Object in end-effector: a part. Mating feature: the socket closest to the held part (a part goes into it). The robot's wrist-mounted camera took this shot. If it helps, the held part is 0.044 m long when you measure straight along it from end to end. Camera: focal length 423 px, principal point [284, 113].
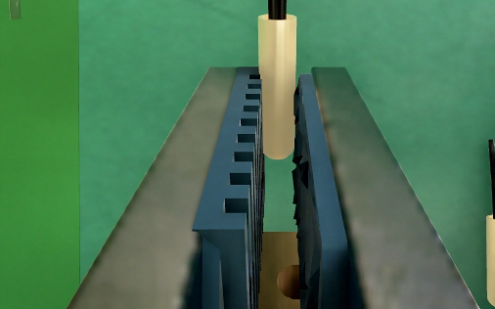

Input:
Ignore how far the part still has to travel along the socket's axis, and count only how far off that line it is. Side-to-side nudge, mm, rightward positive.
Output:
4.1 mm
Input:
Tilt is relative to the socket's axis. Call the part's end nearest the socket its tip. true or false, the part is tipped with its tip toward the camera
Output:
true
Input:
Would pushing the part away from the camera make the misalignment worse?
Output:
Yes
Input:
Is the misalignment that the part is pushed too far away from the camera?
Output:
Yes
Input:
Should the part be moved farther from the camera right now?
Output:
No
